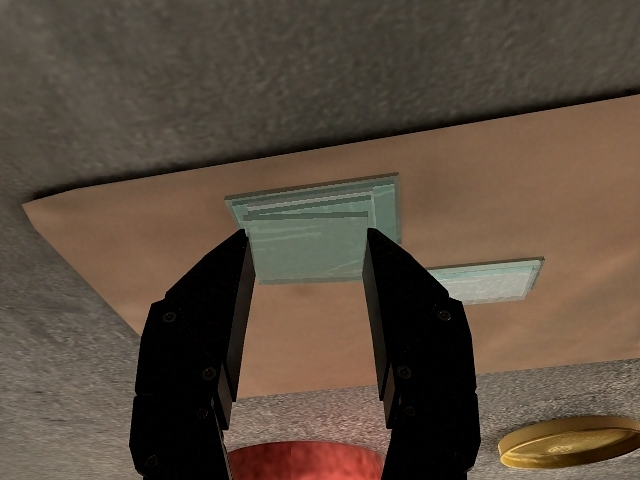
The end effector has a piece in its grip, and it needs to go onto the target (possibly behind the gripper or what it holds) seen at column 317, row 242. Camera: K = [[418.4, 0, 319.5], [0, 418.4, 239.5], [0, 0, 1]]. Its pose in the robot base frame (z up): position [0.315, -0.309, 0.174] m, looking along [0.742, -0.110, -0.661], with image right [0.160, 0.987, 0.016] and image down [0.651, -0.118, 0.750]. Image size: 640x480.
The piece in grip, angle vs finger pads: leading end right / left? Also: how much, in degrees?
Can't tell exactly from this view: somewhere between 12 deg left and 19 deg right. I'd look again from closer, or from another side.
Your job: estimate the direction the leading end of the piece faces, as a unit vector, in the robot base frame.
[-0.01, 0.00, -1.00]
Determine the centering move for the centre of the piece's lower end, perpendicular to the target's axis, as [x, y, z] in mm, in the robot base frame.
[5.6, 3.0, 0.0]
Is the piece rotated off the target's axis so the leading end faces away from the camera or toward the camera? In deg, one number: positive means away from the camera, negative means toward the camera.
0
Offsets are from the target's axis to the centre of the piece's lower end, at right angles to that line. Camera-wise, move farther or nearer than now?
Farther
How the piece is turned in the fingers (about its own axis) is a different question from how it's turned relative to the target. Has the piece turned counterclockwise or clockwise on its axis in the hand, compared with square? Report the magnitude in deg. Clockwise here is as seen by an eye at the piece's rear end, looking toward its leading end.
Counterclockwise, 2 deg
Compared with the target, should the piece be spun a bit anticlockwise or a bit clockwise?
anticlockwise
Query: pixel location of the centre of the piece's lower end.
[308, 248]
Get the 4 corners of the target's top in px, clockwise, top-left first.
[246, 215], [372, 199], [378, 264], [272, 276]
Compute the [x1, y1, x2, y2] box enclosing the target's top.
[246, 199, 378, 276]
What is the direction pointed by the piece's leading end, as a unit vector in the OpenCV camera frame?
[-0.01, -0.75, 0.66]
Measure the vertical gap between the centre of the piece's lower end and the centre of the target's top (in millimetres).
8 mm
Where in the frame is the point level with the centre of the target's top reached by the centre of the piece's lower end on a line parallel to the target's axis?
[308, 234]
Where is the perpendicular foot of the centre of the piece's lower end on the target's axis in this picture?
[317, 255]
